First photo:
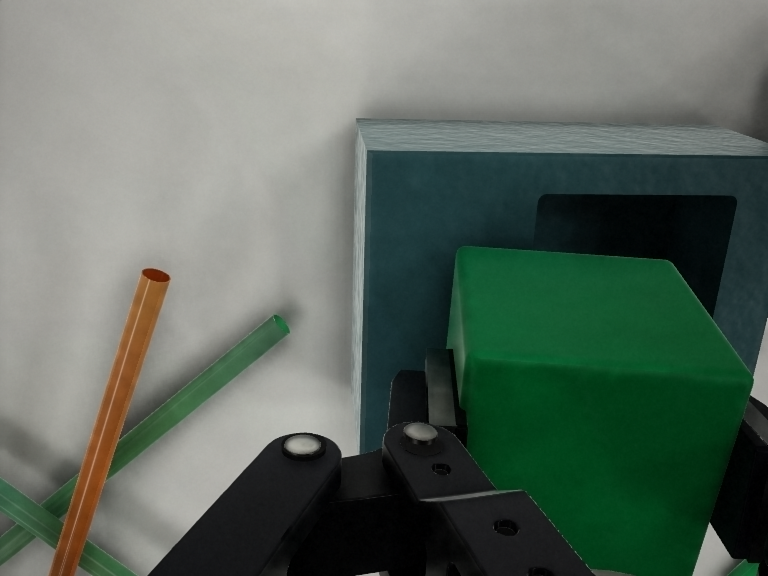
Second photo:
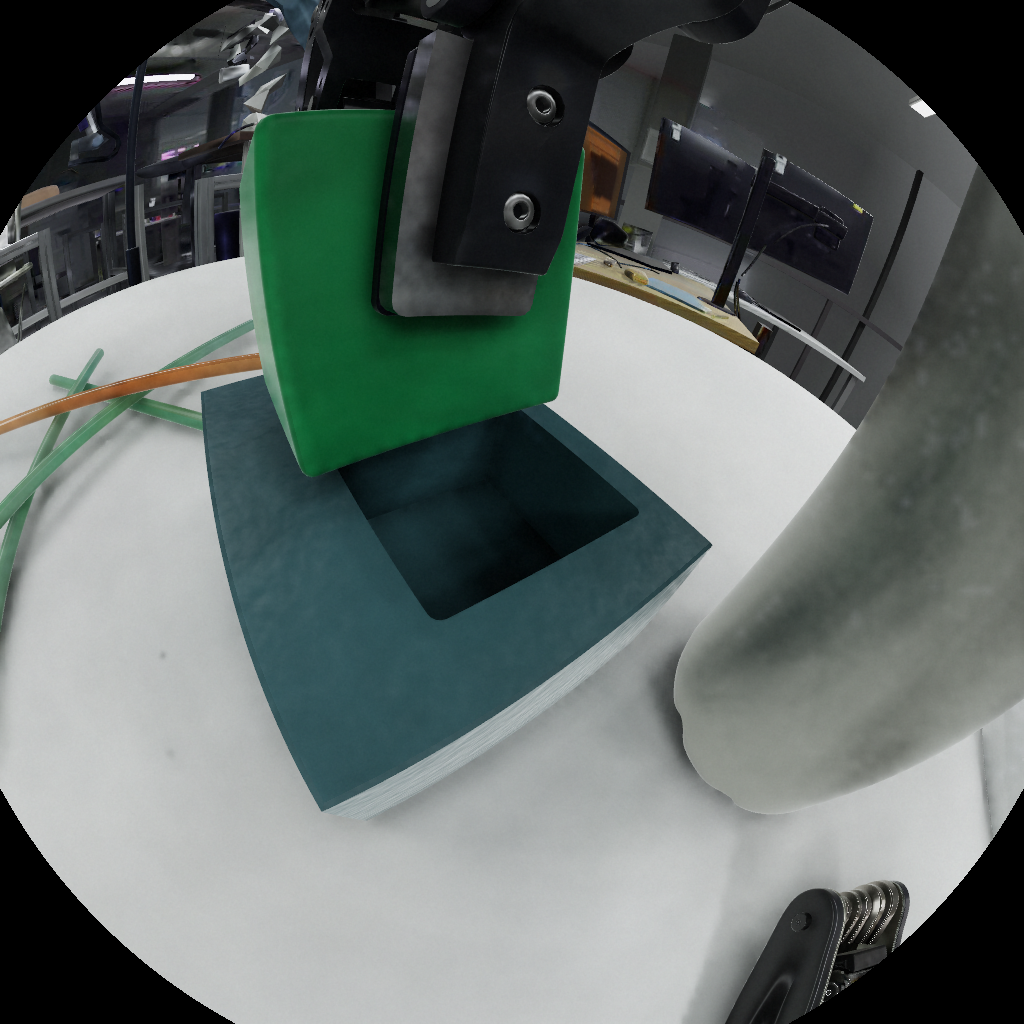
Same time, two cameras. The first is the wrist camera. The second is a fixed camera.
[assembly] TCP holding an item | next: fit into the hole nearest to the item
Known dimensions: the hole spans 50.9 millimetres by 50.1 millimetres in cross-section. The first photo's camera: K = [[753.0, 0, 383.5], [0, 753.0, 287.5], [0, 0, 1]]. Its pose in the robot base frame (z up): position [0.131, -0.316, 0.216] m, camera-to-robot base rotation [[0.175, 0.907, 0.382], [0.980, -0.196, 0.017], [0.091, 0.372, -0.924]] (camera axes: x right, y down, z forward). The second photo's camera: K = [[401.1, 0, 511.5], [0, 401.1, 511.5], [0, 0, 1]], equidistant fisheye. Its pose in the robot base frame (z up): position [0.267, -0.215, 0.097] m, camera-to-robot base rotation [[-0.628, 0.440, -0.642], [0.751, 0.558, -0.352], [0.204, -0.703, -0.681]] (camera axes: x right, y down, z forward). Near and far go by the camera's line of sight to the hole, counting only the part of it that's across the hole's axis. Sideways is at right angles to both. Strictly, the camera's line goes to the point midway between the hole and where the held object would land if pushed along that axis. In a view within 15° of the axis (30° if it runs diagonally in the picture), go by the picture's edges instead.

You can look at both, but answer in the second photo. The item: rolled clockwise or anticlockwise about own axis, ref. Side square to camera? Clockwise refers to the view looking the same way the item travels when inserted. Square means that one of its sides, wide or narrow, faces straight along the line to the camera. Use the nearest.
anticlockwise

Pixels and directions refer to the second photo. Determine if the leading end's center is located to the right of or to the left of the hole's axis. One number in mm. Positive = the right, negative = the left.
-19.7

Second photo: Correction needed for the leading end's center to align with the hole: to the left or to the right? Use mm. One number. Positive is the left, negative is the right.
-19.7

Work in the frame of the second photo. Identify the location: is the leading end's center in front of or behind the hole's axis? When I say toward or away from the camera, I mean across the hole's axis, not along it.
behind

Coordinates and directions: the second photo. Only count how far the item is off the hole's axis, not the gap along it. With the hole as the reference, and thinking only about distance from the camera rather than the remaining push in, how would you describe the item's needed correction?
Closer to the camera

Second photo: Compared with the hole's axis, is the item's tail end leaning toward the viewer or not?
no

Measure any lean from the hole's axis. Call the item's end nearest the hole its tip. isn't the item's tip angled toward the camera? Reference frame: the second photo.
yes

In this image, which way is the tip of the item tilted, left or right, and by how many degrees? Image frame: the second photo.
Right, 8 degrees

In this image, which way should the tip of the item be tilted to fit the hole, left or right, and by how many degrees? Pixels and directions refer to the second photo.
Left, 8 degrees

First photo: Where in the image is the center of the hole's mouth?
(624, 292)

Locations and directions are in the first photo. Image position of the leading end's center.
(548, 344)

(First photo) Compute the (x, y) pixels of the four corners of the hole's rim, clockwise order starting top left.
(538, 193), (738, 195), (699, 379), (517, 382)

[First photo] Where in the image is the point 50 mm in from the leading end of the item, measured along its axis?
(587, 482)

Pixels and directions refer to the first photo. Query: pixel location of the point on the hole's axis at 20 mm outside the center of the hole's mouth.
(657, 325)

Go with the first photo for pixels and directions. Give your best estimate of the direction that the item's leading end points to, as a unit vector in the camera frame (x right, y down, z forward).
[0.05, -0.44, 0.90]

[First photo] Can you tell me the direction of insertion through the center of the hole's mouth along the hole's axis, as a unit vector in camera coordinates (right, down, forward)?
[-0.09, -0.37, 0.92]

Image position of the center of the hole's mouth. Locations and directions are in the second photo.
(479, 473)

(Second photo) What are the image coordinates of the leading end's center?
(393, 388)

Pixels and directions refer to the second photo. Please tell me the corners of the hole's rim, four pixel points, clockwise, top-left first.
(320, 438), (504, 396), (642, 512), (434, 624)

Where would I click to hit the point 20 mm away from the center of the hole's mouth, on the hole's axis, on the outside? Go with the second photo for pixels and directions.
(497, 386)

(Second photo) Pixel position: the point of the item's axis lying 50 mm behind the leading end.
(386, 146)

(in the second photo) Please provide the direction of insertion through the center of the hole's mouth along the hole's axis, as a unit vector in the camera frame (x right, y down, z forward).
[-0.20, 0.70, 0.68]

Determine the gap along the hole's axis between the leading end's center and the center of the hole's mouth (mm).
10.3 mm

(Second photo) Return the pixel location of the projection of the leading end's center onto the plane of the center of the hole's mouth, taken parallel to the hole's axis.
(392, 428)

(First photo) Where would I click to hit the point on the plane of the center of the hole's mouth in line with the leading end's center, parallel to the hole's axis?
(536, 326)

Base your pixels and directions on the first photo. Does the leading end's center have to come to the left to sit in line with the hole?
no

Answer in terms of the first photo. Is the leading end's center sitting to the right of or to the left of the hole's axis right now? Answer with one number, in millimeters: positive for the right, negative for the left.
-22.4

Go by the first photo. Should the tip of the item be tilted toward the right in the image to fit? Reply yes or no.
no
